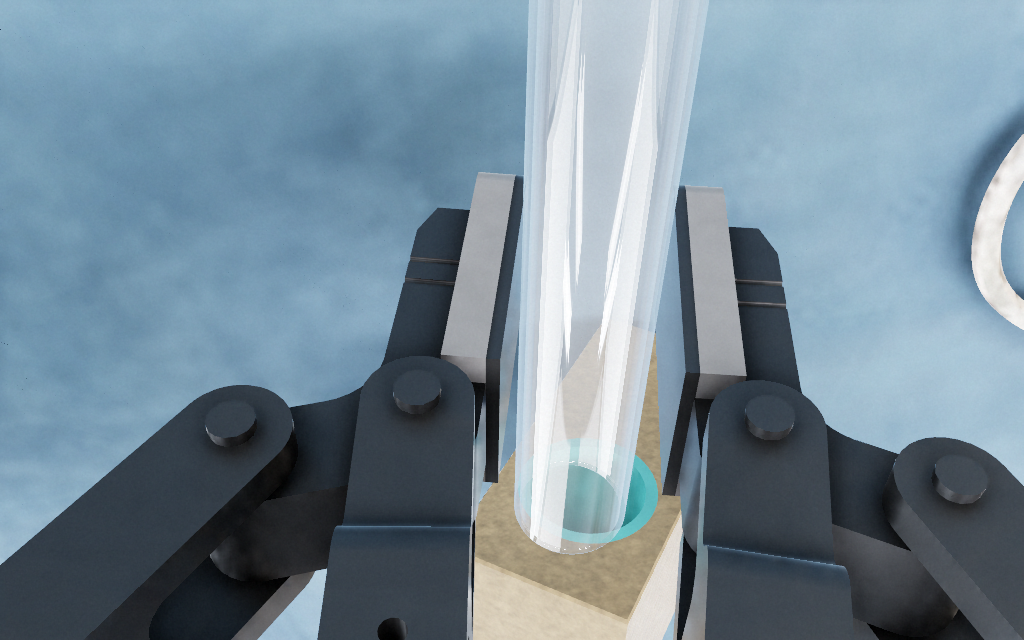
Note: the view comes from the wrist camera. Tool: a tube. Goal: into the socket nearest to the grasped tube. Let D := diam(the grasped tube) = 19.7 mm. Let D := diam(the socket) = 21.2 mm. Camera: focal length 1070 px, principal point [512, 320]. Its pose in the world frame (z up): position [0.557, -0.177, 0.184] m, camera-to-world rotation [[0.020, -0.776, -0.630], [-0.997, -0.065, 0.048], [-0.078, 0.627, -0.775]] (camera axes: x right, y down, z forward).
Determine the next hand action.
Swing the tube's tail end 7 deg farther from the camera, pivoting on its leading end. Shift the tube 0.0030 m right and 0.0063 m farther from the camera. Then slide it straight in.
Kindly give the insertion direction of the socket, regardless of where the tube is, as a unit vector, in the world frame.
[-1.00, 0.00, 0.00]
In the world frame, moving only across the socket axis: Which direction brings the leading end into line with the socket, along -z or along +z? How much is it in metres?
-z, 0.0062 m
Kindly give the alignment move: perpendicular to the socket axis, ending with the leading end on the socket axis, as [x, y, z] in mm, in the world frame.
[0.0, -3.2, -6.2]
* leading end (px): [569, 506]
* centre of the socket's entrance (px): [587, 488]
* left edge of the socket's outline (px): [530, 482]
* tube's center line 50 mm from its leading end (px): [588, 311]
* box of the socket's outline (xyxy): [530, 446, 645, 533]
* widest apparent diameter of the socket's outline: 116 px
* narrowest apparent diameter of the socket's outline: 86 px
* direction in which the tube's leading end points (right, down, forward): [-0.01, 0.69, 0.72]
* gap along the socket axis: 0.0016 m
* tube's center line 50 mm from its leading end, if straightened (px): [587, 282]
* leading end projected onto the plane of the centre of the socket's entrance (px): [569, 512]
